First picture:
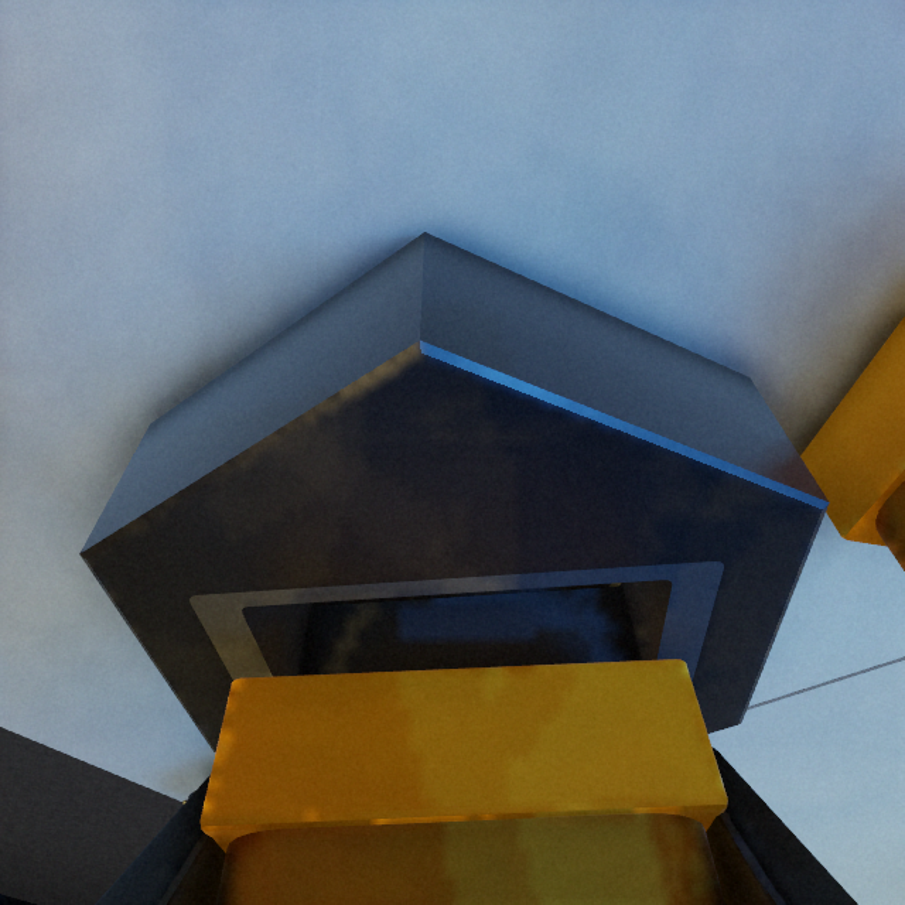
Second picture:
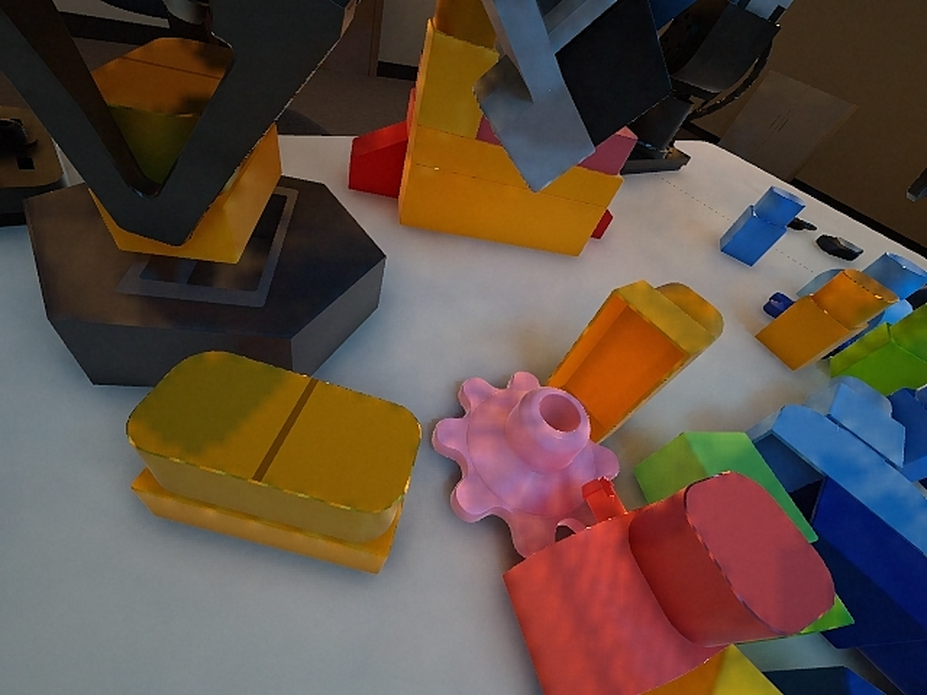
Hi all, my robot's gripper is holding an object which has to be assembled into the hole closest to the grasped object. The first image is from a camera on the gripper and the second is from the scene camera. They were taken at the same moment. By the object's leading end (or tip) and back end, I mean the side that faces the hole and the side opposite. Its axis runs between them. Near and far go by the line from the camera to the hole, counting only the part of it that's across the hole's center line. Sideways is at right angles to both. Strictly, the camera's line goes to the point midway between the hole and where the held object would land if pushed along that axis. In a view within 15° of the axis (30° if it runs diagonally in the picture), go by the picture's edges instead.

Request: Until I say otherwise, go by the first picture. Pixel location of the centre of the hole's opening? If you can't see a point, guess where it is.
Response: (461, 655)

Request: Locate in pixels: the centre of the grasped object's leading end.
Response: (461, 718)

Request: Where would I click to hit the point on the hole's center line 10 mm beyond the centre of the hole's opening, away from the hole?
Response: (463, 713)

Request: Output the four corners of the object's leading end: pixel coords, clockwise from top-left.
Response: (230, 677), (687, 657), (649, 751), (279, 767)

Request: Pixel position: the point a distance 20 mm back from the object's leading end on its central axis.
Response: (466, 868)

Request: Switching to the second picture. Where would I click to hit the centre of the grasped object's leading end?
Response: (215, 204)

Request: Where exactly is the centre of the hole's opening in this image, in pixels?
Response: (226, 229)

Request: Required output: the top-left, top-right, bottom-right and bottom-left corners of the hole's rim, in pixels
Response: (202, 180), (288, 196), (256, 292), (137, 278)

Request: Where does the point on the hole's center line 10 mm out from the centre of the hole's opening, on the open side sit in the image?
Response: (221, 204)

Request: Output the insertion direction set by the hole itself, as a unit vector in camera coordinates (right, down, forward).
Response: [-0.28, 0.66, 0.70]

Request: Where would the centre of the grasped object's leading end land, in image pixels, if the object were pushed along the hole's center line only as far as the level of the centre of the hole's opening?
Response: (219, 228)

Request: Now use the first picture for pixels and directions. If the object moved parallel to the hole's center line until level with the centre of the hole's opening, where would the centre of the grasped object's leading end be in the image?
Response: (459, 662)

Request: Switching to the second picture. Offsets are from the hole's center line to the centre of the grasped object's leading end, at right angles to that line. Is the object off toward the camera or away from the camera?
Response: away from the camera

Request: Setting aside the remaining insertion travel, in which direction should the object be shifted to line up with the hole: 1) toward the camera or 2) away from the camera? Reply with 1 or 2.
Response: 1

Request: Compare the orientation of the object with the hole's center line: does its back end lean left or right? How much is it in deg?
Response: Left, 3°

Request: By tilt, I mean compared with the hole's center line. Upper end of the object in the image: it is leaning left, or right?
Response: left

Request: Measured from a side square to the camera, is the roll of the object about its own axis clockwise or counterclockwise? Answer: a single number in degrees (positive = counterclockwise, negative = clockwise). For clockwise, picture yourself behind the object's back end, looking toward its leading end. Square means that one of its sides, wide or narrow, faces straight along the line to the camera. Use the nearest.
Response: -24

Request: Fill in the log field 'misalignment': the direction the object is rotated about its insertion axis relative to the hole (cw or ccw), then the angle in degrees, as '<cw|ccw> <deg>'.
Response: cw 3

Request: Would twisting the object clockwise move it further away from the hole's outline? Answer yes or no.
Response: Yes

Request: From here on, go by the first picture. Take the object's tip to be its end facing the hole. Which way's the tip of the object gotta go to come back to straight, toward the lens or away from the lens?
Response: Away

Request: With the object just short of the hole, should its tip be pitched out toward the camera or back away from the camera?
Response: Back away from the camera
